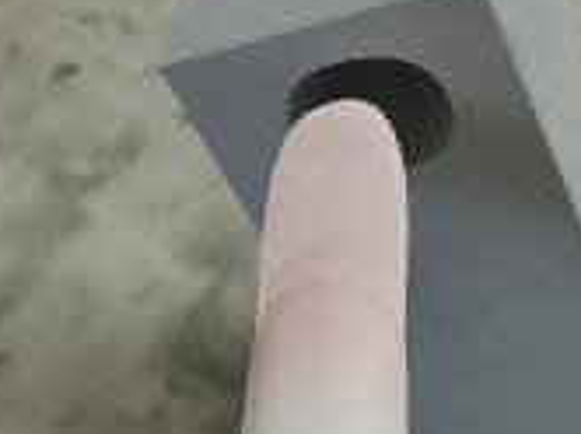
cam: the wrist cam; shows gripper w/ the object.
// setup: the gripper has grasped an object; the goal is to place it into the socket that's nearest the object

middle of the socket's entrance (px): (370, 117)
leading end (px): (341, 122)
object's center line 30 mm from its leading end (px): (328, 351)
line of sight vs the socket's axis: 39°
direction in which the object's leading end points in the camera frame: [-0.01, -0.72, 0.69]

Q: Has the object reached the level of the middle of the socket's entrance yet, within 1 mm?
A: yes
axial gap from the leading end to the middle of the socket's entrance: 0.7 mm
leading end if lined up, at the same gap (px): (369, 122)
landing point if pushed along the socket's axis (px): (342, 117)

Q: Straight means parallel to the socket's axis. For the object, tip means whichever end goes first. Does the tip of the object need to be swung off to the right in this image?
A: Yes.

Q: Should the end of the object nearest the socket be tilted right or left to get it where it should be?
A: right

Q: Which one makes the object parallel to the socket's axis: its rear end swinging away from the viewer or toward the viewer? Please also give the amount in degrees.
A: away, 5°

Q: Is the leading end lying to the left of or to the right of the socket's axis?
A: left

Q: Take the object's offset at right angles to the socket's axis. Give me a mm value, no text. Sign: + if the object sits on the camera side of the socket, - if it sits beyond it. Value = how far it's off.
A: -0.6

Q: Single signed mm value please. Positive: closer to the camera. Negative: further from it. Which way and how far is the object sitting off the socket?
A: -0.6
